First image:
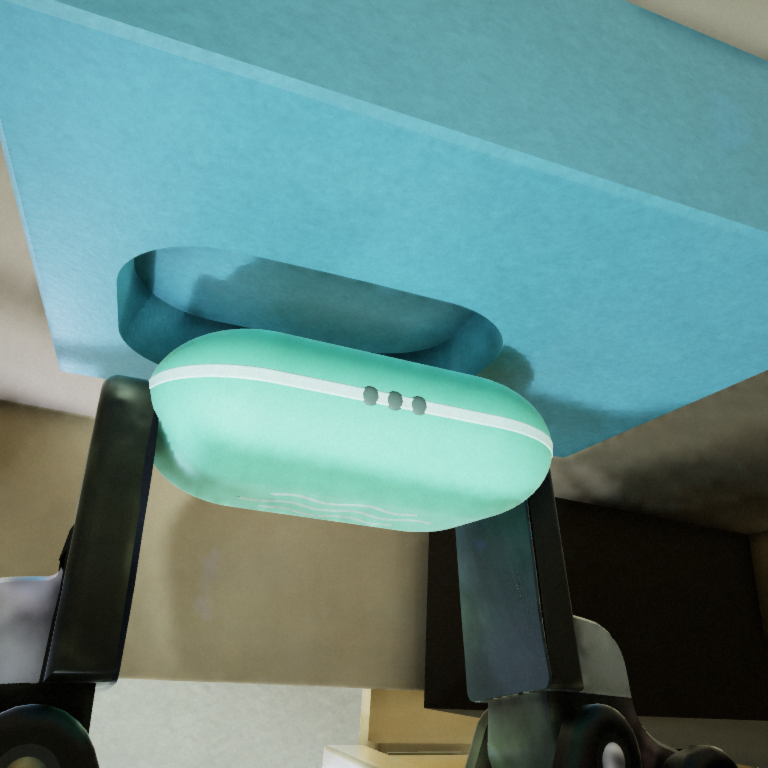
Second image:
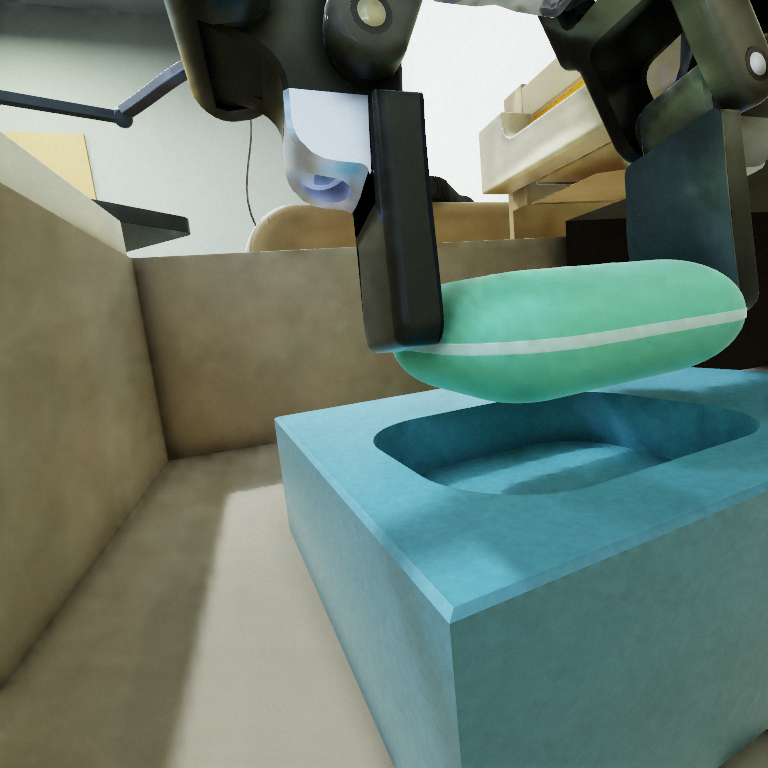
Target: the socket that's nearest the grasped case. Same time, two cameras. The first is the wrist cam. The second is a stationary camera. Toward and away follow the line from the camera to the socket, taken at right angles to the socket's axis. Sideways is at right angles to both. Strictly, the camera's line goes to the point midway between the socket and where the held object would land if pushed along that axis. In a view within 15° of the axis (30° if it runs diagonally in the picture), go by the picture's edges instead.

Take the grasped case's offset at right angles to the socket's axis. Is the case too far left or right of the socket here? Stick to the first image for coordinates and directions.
right

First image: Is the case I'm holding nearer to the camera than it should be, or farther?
It's nearer than it should be.

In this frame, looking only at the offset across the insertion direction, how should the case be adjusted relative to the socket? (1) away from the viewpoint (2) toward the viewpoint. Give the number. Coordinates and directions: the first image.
1

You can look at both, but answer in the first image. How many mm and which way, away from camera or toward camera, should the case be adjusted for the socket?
3.1 mm away from the camera.
